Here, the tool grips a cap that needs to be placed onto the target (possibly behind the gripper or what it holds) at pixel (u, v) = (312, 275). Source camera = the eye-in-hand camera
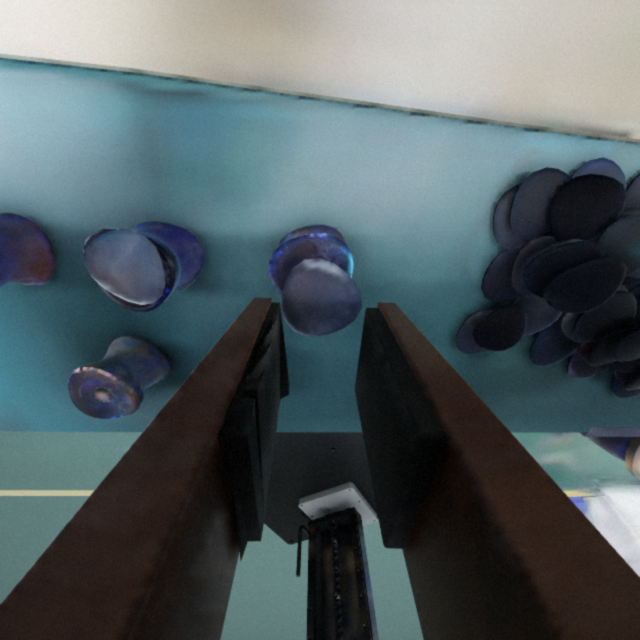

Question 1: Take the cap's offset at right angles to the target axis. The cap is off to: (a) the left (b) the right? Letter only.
b
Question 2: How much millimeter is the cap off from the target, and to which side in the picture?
2.0 mm to the right
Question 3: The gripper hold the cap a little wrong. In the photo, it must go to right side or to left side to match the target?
Left side
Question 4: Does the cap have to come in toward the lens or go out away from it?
in
